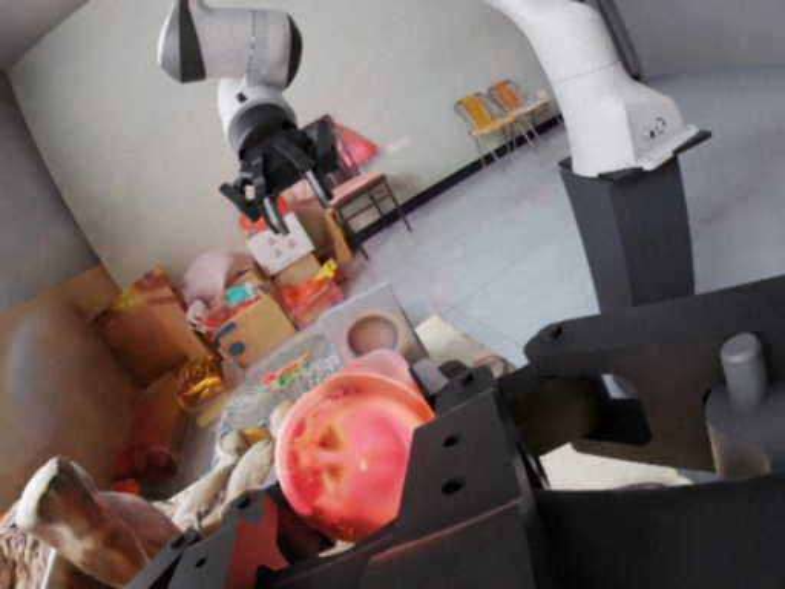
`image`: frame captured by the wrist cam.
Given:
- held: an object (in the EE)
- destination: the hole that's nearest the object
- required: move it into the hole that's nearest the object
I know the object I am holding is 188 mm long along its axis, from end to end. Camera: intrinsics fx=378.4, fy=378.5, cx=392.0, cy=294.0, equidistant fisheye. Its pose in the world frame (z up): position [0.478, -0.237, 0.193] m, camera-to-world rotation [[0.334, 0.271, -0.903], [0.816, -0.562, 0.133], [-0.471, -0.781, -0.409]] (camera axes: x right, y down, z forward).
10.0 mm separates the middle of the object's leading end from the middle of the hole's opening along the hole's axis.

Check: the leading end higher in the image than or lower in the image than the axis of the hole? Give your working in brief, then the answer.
Leading end at (383, 375), hole at (373, 341)
Gap along the axis ≈ 10.0 mm
Pushed straight in, it lands at (382, 371)
Its miss has a component of 30.1 px down in the image
Scale that way ≈ 1.36 px/mm
Offset = 30.1 / 1.36 = 22.1 mm
Answer: Lower
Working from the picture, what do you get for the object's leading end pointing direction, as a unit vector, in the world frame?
[-0.86, 0.06, -0.50]
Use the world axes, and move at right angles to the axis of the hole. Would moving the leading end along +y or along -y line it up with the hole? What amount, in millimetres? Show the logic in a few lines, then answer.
Move right ≈ -6.1 mm, along [0.27, 0.83, -0.50]
Move down in the image ≈ -22.1 mm, along [0.21, -0.55, -0.81]
y: -6.1 × 0.83 + -22.1 × -0.55 = 7.1 mm
Answer: +y, 7.1 mm
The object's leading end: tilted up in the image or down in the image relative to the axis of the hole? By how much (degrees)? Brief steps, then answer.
Leading end at (383, 375)
50 mm back along its center line: (381, 383)
If it were straight, that would be at (387, 399)
The difference has a component of 16.0 px up in the image
At about 1.67 px/mm, that's 16.0 / 1.67 = 9.6 mm
Its back end leans asin(9.6 / 50) = 11° that way, so its leading end points down in the image
Answer: Down, 11 degrees
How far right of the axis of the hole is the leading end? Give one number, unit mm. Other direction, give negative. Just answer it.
+6.1
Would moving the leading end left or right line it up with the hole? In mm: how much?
Left, 6.1 mm
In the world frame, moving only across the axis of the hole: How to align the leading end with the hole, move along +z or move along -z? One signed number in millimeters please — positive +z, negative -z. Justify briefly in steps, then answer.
Move right ≈ -6.1 mm, along [0.27, 0.83, -0.50]
Move down in the image ≈ -22.1 mm, along [0.21, -0.55, -0.81]
z: -6.1 × -0.5 + -22.1 × -0.81 = 21.0 mm
Answer: +21.0
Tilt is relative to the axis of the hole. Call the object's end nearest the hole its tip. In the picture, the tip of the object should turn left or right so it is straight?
left
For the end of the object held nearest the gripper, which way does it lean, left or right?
left
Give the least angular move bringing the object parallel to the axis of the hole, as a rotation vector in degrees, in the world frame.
[2, 11, -2]
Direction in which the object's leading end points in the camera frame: [0.00, 0.12, 0.99]
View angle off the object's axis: 5 degrees
